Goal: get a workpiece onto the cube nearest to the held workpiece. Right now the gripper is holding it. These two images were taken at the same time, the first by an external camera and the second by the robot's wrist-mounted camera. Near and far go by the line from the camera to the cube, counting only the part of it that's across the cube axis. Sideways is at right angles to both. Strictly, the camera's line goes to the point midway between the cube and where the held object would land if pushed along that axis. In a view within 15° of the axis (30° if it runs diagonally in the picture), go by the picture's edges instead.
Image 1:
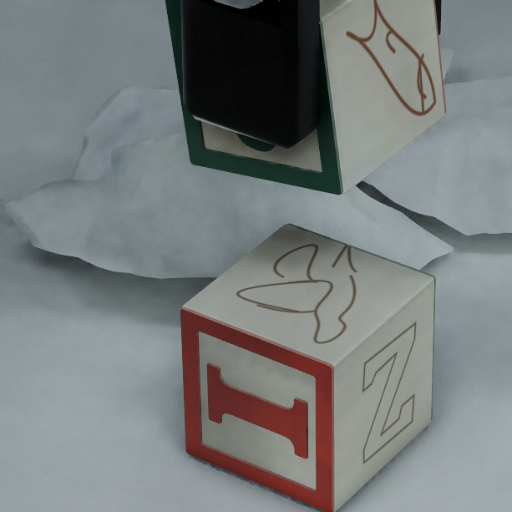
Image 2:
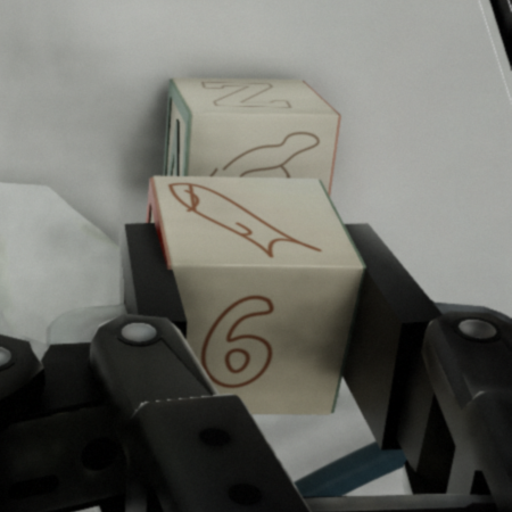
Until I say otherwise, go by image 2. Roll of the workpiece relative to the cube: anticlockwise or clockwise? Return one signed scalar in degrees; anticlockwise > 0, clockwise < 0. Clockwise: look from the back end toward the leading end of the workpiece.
0
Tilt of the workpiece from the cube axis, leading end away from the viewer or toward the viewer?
toward
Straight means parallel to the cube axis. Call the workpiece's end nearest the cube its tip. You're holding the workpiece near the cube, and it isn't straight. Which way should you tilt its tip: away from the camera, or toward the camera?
away
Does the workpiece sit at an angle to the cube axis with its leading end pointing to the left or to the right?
right
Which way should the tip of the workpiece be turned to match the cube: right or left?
Left
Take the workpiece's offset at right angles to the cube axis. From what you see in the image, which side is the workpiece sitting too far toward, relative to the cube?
The left
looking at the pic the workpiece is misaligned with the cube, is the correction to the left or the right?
to the right
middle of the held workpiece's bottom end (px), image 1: (319,140)
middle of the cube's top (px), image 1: (309,290)
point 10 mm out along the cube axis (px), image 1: (308,238)
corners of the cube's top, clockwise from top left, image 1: (177,306), (286,220), (438,275), (332,367)
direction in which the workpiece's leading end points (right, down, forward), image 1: [0.11, 0.86, 0.49]
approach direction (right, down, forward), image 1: [0.00, 0.82, 0.57]
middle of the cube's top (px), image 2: (258,184)
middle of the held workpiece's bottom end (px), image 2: (225,247)
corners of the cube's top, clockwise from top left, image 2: (188,111), (342,114), (323,252), (178,251)
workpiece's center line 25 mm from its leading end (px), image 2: (250,327)
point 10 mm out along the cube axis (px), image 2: (269,201)
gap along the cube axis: 22 mm
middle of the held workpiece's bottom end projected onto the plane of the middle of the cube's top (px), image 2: (206,206)
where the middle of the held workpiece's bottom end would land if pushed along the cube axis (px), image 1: (320,252)
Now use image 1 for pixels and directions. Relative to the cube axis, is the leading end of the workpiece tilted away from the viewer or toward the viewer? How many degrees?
toward, 5°
